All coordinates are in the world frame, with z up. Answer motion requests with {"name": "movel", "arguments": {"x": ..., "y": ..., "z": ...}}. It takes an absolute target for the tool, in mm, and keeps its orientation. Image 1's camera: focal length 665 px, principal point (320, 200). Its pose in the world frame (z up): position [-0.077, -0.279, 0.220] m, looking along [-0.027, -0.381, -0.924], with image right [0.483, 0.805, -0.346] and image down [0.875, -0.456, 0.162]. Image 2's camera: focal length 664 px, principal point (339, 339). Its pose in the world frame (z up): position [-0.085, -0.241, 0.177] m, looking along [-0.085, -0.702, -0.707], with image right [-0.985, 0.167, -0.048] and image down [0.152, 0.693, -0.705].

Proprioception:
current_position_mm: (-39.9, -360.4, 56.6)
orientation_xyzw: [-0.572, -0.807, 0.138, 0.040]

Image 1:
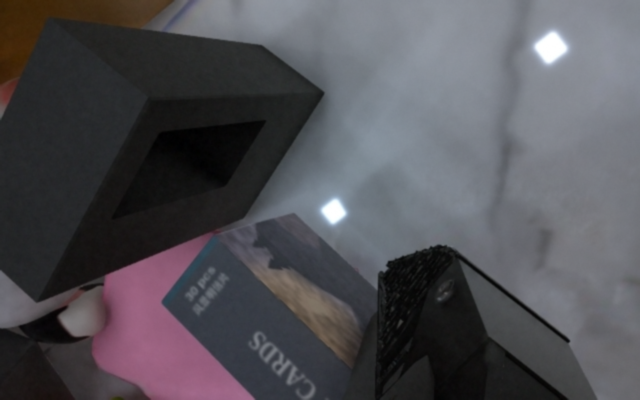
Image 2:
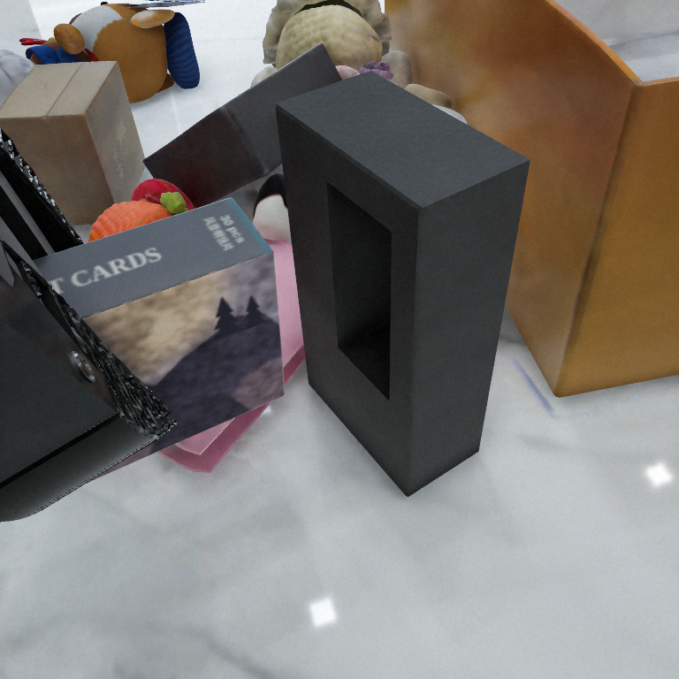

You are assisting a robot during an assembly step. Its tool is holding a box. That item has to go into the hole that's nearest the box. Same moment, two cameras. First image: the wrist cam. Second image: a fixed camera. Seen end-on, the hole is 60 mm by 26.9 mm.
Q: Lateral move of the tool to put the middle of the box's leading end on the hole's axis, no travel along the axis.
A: {"name": "movel", "arguments": {"x": -45.3, "y": -348.4, "z": 55.4}}
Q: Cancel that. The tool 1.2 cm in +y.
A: {"name": "movel", "arguments": {"x": -39.9, "y": -348.4, "z": 56.6}}
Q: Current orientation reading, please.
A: [-0.572, -0.807, 0.138, 0.040]
